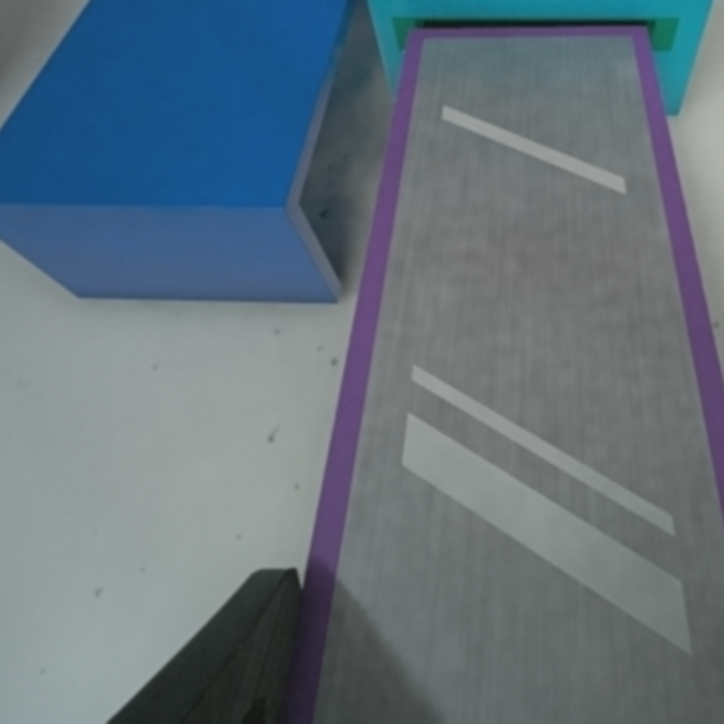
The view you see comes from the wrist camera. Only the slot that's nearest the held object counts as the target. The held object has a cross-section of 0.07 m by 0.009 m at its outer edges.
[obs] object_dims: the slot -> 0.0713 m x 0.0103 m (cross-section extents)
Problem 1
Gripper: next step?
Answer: Swing the held object's back end 3° farther from the camera, pivoting on its leading end. Shift the held object 2.3 mm right. Then slide it straight in.
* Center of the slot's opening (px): [534, 34]
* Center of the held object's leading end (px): [527, 39]
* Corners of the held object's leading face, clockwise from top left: [408, 28], [646, 25], [642, 51], [413, 53]
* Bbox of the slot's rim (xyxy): [414, 19, 656, 48]
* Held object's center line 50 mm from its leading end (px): [528, 161]
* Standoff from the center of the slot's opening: 2.3 mm
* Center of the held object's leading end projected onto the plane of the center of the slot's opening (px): [527, 34]
